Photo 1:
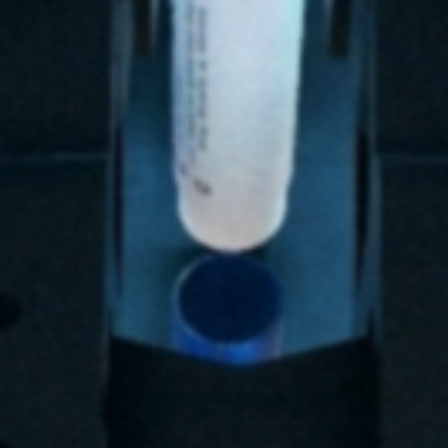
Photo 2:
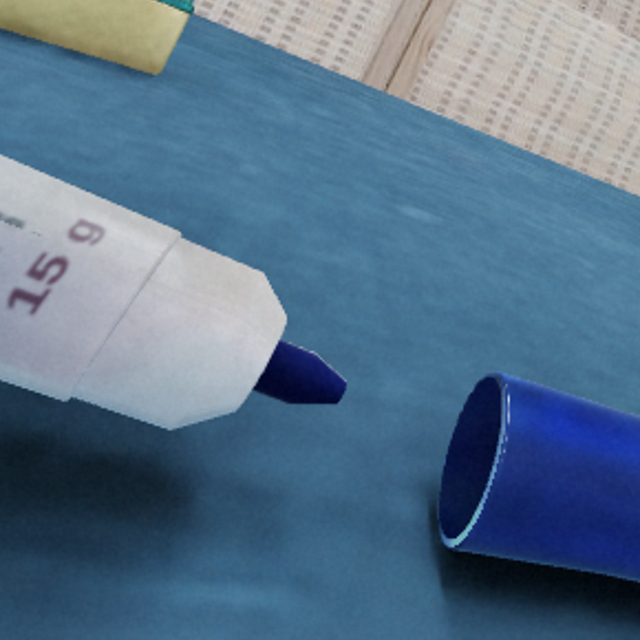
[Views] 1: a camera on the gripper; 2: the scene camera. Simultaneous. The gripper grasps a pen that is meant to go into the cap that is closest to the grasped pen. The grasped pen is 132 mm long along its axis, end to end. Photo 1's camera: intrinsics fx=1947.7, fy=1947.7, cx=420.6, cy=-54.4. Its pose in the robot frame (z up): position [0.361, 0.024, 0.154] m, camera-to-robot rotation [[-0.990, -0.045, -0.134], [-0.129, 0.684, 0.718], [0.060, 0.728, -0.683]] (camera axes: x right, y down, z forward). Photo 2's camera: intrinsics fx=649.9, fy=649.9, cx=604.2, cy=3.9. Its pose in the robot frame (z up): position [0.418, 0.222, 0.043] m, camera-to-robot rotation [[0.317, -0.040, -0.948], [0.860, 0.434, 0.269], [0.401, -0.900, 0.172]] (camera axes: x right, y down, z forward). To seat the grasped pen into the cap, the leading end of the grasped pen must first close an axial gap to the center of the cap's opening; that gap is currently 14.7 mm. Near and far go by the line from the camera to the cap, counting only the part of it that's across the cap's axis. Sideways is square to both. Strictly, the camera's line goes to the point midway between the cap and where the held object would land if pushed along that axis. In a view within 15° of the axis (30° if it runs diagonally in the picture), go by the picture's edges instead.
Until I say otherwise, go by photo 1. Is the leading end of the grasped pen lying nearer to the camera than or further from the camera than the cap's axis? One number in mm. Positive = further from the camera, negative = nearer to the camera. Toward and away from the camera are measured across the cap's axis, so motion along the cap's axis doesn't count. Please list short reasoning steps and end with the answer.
Photo 1: leading end at (231, 250), cap at (228, 298)
Photo 2: leading end at (341, 392), cap at (470, 452)
Let g be the gap along the axis, d the offset away from photo 1's camera, and s the offset to the right in photo 1
s ≈ 0.1 mm
In photo 1 it looks 6.1 mm out along the axis: 0.55 g + 0.84 d = 6.1
In photo 2 it looks 13.4 mm out along the axis: 0.94 g + 0.17 d + 0.31 s = 13.4
Solving: g = 14.6 mm, d = -2.3 mm
So: -2.3

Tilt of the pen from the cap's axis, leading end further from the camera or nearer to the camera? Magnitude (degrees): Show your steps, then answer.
If it were straight, the pen would be seen about 35° from end-on
It's seen about 29° from end-on
Its tail end leans 35 - 29 = 6° nearer to the camera, so its leading end points further from the camera
So: 6° further
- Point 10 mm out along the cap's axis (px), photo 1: (229, 255)
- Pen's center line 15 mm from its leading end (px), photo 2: (186, 333)
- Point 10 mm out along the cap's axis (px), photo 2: (376, 429)
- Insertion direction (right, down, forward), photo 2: [0.85, 0.43, 0.31]
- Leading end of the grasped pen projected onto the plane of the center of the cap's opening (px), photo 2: (480, 428)
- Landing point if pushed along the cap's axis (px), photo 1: (228, 313)

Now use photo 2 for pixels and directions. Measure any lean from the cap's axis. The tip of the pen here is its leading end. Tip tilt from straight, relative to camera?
3° away from the camera.

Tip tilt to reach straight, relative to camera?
3° toward the camera.
